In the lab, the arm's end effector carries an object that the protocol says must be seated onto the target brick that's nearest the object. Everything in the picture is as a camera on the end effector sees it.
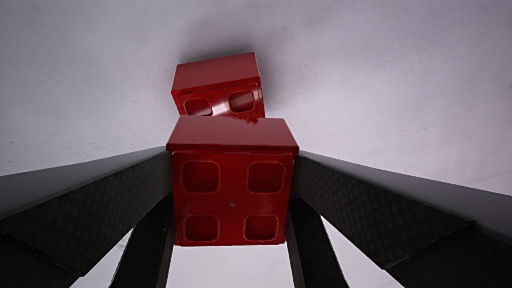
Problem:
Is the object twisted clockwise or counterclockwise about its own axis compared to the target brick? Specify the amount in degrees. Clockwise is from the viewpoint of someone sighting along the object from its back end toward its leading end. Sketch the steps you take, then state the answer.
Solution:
Across its leading end, its midline runs from [181, 162] to [279, 163]
Matched to the target brick, that would run from [183, 171] to [279, 154]
So it's rolled about 13° clockwise
So: 13° clockwise
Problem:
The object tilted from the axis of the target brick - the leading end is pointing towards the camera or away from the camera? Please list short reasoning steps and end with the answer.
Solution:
Leading end at [231, 162]
20 mm back along its center line: [232, 202]
If it were straight, that would be at [234, 218]
The difference has a component of 13.2 px towards the camera
At about 2.2 px/mm, that's 13.2 / 2.2 = 6.0 mm
Its back end leans asin(6.0 / 20) = 17° that way, so its leading end points away from the camera
So: away
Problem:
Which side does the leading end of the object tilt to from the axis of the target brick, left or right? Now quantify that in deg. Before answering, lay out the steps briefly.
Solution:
Leading end at [231, 162]
20 mm back along its center line: [232, 202]
If it were straight, that would be at [234, 218]
The difference has a component of 1.4 px left
At about 3.9 px/mm, that's 1.4 / 3.9 = 0.4 mm
Its back end leans asin(0.4 / 20) = 1° that way, so its leading end points right
So: 1° right
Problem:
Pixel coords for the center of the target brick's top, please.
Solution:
[224, 122]
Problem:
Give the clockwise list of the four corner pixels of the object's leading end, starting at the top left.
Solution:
[178, 114], [285, 118], [275, 202], [183, 202]
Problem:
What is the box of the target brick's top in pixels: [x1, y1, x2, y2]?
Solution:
[174, 82, 266, 155]
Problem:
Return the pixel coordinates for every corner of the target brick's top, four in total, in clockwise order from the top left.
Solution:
[174, 96], [257, 82], [266, 143], [197, 155]
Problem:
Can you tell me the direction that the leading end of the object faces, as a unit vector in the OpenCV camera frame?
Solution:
[-0.09, -0.43, 0.90]
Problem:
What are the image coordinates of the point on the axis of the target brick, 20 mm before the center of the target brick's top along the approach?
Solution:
[225, 161]
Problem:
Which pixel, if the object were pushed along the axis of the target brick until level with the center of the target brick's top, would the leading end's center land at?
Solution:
[229, 122]
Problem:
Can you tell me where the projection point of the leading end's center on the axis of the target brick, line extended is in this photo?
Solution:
[225, 163]
